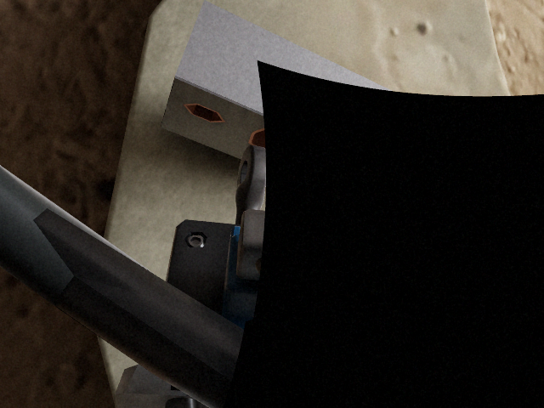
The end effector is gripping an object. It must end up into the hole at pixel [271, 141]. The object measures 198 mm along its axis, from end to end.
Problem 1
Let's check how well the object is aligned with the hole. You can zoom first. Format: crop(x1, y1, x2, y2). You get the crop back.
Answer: crop(190, 70, 340, 220)
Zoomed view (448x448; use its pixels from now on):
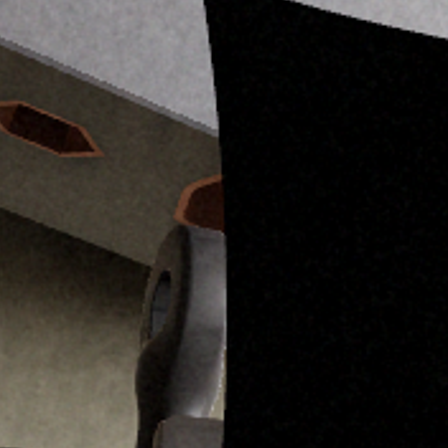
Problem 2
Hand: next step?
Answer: Swing the object's rear end 12° left and 4° closer to the camera, pivoting on its leading end. Move the object 4.5 mm right and 9.5 mm farther from the camera. Then guide it straight in.
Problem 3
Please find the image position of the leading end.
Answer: [196, 228]
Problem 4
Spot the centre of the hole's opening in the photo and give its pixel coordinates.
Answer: [242, 213]
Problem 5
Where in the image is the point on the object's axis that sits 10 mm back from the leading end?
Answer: [187, 316]
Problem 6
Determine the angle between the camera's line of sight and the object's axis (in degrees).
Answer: 78
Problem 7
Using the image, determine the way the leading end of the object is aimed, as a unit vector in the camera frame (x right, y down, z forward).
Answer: [0.10, -0.99, 0.09]
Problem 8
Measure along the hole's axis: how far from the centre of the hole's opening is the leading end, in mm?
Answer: 6.4 mm
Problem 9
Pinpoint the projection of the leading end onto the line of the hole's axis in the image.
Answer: [226, 262]
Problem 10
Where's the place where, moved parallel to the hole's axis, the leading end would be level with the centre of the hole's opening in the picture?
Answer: [214, 176]
